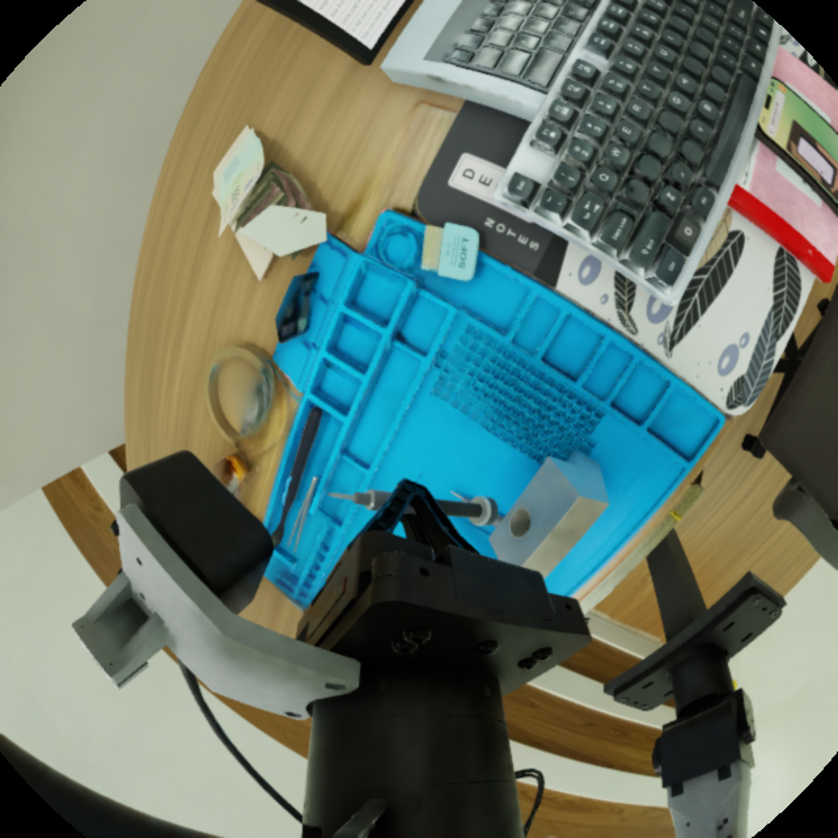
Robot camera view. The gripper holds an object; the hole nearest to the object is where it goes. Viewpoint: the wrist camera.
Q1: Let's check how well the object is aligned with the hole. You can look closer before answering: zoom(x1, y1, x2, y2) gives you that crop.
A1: zoom(410, 420, 590, 600)
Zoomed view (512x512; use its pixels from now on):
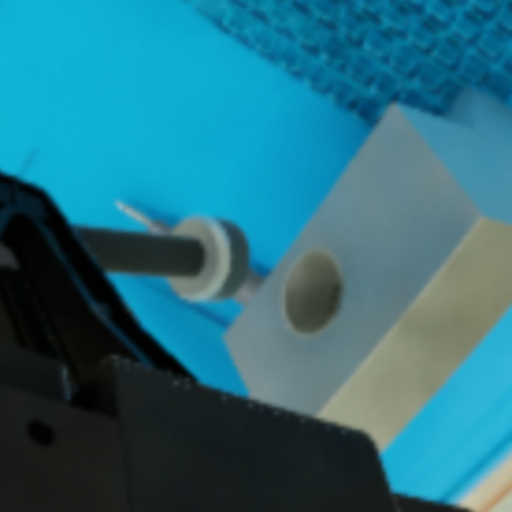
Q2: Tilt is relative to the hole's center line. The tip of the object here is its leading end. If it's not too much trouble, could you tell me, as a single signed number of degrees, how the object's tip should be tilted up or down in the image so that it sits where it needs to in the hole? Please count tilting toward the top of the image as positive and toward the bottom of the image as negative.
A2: -5°
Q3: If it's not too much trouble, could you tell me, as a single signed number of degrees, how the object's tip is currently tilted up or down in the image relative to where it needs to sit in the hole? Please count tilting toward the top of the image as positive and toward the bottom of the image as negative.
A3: +5°
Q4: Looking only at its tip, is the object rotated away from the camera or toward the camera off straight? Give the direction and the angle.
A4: Away from the camera, 10°
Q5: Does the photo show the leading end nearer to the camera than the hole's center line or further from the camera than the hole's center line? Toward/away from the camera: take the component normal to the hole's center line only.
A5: nearer
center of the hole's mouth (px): (311, 292)
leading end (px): (221, 260)
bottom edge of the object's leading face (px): (215, 301)
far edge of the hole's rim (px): (285, 287)
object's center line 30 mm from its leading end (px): (110, 250)
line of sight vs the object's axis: 44 degrees
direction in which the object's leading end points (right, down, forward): [0.81, 0.22, 0.55]
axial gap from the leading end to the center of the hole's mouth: 29 mm
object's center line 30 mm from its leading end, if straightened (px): (97, 233)
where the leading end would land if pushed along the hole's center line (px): (325, 280)
